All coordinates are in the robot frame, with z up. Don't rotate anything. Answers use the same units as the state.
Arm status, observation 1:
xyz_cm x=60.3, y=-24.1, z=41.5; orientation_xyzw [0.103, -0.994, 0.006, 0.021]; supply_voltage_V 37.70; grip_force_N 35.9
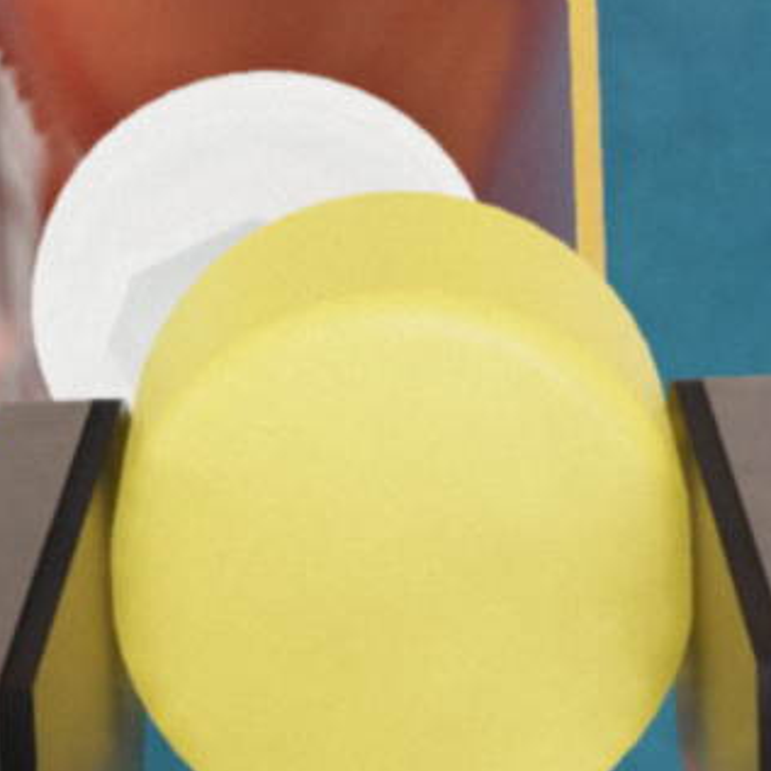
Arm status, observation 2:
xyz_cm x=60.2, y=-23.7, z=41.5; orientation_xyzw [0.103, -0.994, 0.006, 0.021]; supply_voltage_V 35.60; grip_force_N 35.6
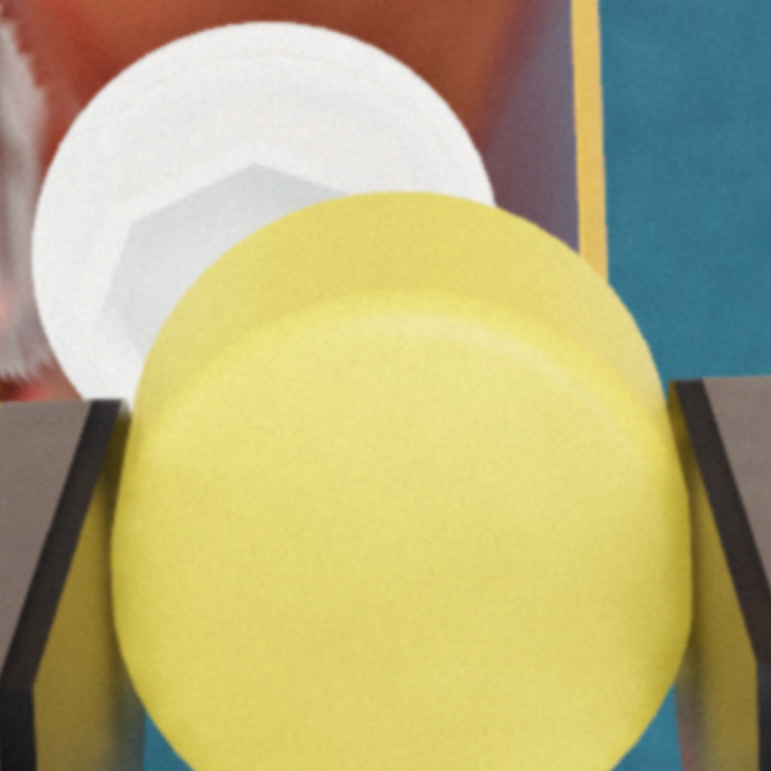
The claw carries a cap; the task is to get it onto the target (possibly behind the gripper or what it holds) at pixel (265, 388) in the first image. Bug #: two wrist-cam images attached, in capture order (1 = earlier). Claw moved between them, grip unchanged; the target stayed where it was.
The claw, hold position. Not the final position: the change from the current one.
x=0.0, y=0.0, z=0.0
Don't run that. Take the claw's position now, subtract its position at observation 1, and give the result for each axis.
x=-0.1, y=0.4, z=0.0
